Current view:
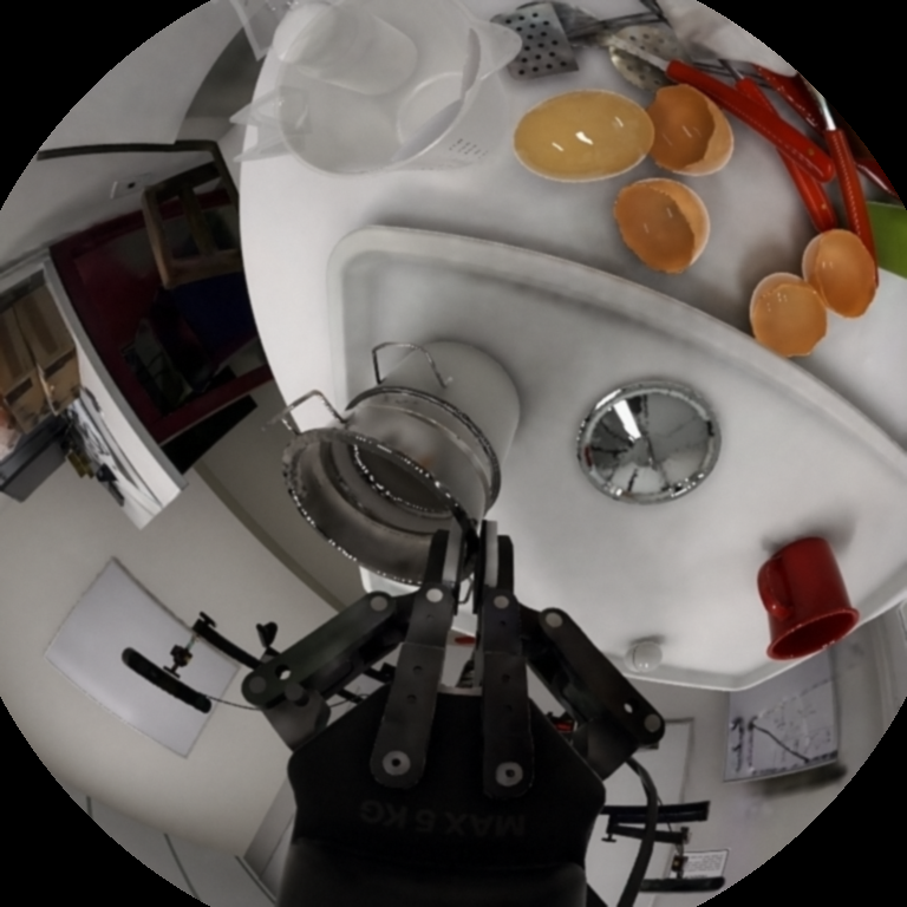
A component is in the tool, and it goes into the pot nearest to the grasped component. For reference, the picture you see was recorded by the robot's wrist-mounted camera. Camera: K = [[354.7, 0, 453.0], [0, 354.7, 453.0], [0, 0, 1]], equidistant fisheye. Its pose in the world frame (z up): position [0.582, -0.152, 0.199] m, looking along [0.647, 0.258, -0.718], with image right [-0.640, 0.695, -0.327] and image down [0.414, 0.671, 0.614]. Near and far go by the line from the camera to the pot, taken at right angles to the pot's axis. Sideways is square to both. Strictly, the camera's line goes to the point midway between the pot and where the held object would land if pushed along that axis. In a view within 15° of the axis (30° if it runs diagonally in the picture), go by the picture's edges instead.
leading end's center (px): (415, 460)
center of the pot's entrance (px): (413, 465)
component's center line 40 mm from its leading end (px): (378, 515)
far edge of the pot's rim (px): (389, 504)
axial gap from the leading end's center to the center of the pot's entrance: 3.5 mm
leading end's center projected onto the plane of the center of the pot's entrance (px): (418, 456)
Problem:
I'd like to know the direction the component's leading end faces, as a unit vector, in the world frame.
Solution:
[-0.01, 0.01, -1.00]
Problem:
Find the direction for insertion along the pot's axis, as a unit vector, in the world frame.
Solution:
[0.00, 0.00, -1.00]
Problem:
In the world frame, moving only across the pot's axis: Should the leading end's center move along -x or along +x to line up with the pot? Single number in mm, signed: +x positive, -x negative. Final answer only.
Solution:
7.9
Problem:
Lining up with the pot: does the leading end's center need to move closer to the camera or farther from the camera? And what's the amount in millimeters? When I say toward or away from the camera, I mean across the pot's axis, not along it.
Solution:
farther, 8.4 mm
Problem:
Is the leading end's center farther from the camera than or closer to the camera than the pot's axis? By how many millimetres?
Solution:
closer, 8.4 mm
